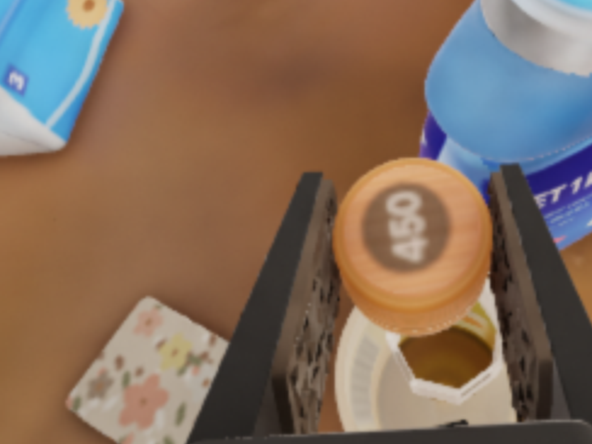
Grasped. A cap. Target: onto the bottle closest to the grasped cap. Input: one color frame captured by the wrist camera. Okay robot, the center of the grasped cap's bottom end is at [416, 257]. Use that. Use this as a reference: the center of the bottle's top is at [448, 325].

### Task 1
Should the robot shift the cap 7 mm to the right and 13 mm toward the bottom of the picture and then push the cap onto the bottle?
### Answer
Yes. It's already straight, so go ahead.
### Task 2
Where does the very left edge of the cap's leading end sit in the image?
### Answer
[343, 257]
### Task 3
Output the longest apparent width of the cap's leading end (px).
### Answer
147 px
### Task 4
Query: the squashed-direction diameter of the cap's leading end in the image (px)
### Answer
144 px
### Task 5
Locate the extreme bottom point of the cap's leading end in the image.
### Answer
[414, 336]
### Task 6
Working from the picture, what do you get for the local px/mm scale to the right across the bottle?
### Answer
4.7
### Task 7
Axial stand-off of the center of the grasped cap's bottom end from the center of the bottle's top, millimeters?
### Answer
Unclear when looking along the axis: probably 2 to 16 mm. A look from the side would help.
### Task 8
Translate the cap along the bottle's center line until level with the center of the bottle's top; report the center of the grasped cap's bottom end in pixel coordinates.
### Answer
[416, 263]
